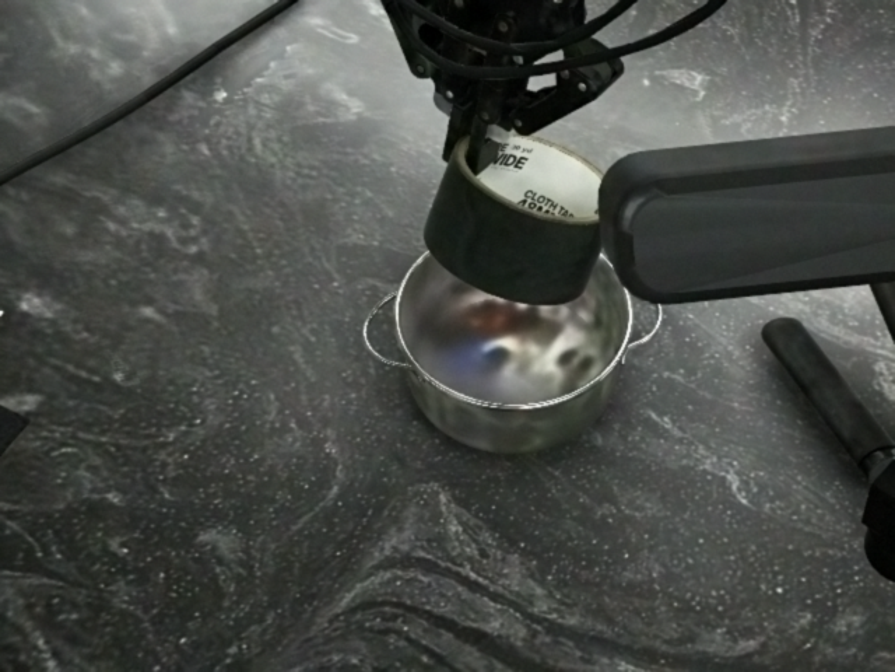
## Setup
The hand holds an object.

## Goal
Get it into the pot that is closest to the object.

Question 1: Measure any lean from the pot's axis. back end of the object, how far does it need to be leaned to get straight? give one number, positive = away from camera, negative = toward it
-20°

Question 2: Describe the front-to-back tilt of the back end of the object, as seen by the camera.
Leaning away from the camera

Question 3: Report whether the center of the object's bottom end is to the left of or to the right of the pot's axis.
left

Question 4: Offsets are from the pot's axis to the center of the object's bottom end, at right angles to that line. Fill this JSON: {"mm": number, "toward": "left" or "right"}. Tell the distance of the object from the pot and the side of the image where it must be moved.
{"mm": 4.4, "toward": "right"}

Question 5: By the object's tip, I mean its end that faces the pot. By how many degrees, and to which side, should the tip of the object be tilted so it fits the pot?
18° to the right

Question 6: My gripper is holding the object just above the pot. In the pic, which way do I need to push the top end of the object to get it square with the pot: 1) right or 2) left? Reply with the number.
2

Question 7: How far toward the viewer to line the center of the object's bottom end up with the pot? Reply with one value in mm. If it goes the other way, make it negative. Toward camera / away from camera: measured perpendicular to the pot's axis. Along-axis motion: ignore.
15.0

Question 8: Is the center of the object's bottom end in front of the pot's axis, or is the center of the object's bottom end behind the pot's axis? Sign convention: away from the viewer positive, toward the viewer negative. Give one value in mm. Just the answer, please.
15.0

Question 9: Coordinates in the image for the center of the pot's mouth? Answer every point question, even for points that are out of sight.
(513, 311)

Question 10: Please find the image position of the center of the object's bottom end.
(505, 256)

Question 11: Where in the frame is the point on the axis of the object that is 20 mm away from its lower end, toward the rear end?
(518, 223)

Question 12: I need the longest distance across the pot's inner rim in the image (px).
228 px

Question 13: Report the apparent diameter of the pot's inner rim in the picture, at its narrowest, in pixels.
176 px

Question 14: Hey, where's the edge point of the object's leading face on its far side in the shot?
(498, 213)

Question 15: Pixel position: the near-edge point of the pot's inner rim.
(511, 403)

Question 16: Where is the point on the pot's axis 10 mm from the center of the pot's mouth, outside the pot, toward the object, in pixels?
(513, 299)

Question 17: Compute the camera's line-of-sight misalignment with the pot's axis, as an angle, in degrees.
39°

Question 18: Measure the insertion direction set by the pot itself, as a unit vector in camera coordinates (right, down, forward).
[0.01, 0.63, 0.78]

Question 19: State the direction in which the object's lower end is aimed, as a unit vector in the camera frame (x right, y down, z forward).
[-0.30, 0.81, 0.51]

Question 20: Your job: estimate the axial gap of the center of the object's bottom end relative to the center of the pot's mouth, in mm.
26.0 mm

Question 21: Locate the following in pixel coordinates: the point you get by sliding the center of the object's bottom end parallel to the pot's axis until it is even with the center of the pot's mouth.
(505, 289)

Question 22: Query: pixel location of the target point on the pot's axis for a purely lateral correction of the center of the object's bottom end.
(513, 278)
